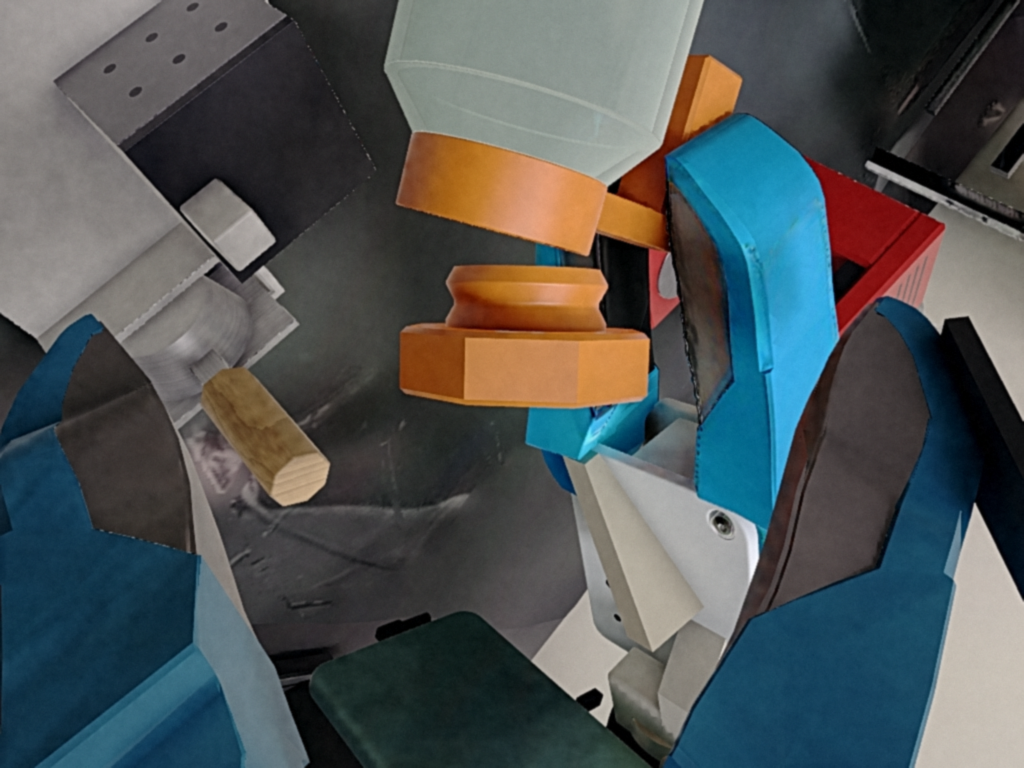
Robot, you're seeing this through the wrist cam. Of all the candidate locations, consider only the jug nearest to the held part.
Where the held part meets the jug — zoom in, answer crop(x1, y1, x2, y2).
crop(320, 70, 730, 480)
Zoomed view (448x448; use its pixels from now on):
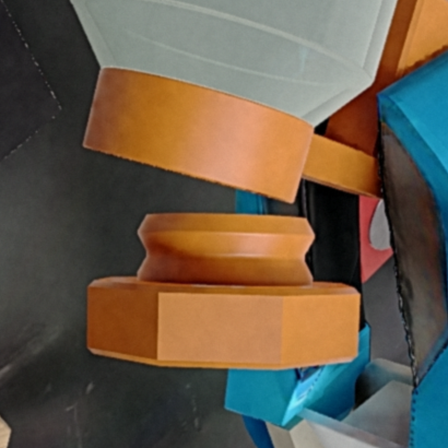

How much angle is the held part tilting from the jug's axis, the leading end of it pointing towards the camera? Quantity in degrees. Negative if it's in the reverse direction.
-4

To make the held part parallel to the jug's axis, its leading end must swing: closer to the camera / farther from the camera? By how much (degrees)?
4° closer

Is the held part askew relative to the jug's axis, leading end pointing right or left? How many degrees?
13° left

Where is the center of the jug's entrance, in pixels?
(188, 175)

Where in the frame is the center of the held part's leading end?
(226, 217)

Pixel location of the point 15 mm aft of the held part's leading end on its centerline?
(223, 305)

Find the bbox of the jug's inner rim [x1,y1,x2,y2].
[105, 152, 270, 197]

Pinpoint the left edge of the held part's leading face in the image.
(141, 215)

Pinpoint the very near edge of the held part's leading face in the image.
(228, 213)

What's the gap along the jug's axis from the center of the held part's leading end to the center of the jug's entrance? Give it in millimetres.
5.2 mm

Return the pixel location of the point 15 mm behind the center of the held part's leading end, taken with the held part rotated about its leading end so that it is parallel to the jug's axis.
(203, 301)

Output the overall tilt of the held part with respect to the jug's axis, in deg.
14
